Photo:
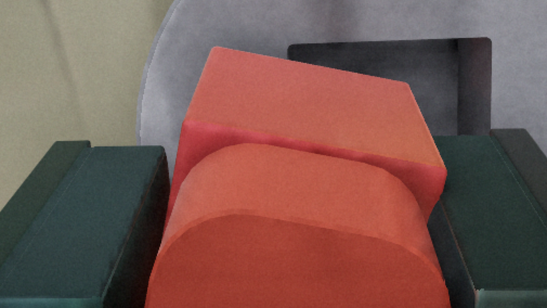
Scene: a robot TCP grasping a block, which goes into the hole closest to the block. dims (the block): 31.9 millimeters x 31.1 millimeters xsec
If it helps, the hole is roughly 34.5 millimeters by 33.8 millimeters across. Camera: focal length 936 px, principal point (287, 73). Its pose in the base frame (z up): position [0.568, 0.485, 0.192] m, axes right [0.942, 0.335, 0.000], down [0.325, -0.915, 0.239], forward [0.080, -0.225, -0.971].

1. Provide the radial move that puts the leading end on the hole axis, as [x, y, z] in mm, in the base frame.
[15.9, 5.4, 0.0]

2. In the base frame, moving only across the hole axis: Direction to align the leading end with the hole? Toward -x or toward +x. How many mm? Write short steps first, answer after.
Move to the right ≈ 16.4 mm, along [0.86, 0.50, 0.00]
Move further from the camera ≈ 3.4 mm, along [0.50, -0.86, 0.00]
x: 16.4 × 0.86 + 3.4 × 0.5 = 15.8 mm
So: +x, 15.8 mm

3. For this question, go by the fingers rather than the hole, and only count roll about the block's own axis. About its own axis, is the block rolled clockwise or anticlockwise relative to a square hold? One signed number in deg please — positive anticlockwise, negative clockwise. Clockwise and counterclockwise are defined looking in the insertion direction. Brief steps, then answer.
Across its leading end, its midline runs from (194, 142) to (388, 178)
Square in the fingers, that would run from (192, 162) to (390, 158)
So it's rolled about 12° clockwise
So: -12

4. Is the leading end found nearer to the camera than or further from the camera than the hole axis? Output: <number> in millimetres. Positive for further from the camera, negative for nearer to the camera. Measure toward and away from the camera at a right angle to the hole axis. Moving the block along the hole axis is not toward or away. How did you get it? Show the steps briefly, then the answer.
Leading end at (291, 160), hole at (390, 140)
Gap along the axis ≈ 11.1 mm
Pushed straight in, it lands at (291, 139)
Its miss has a component of 19.1 px nearer to the camera
Scale that way ≈ 5.65 px/mm
Offset = 19.1 / 5.65 = 3.4 mm
So: -3.4

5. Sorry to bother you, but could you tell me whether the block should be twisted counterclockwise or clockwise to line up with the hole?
Counterclockwise

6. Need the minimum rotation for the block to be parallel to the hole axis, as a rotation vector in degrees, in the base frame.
[0, 0, 0]
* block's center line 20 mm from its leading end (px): (290, 209)
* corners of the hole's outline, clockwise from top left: (286, 44), (492, 36), (489, 232), (294, 238)
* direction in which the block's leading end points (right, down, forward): [0.01, -0.24, 0.97]
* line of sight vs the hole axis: 19°
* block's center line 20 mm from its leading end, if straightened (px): (292, 208)
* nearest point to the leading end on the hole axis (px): (398, 162)
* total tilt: 1°
